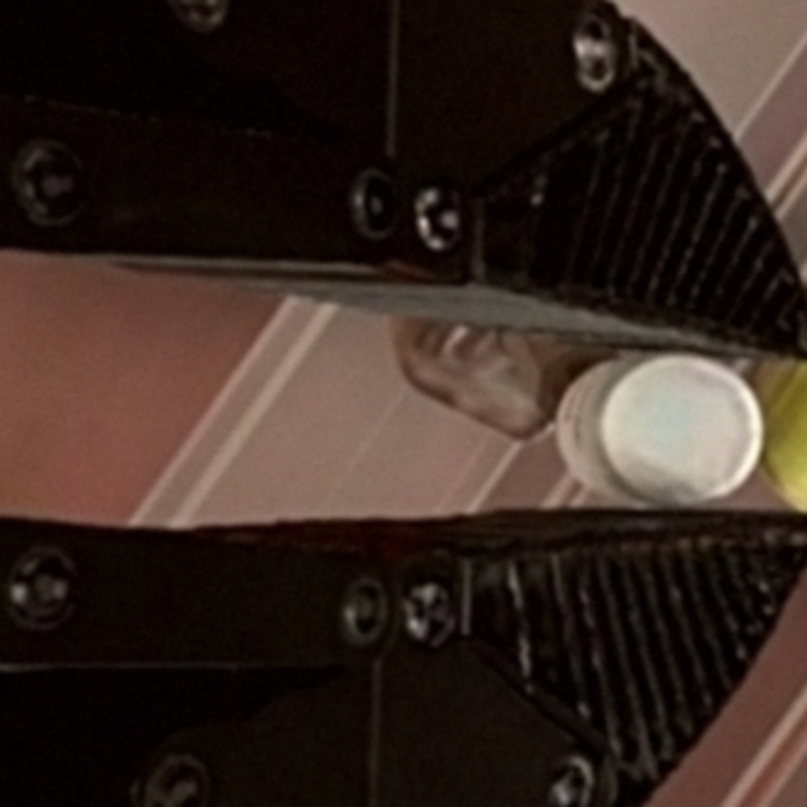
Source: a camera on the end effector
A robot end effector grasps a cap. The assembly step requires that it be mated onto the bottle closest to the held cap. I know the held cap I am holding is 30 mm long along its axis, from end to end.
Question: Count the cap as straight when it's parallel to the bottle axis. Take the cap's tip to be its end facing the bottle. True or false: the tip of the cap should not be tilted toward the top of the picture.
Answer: False
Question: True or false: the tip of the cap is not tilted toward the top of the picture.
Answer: True
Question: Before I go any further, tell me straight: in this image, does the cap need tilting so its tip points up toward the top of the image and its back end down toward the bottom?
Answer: Yes
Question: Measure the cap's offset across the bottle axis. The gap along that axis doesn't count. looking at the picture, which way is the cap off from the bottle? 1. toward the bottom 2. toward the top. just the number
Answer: 2
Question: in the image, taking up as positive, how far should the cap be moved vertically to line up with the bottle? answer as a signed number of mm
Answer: -3.3 mm
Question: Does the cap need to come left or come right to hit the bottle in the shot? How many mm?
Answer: Left, 1.1 mm
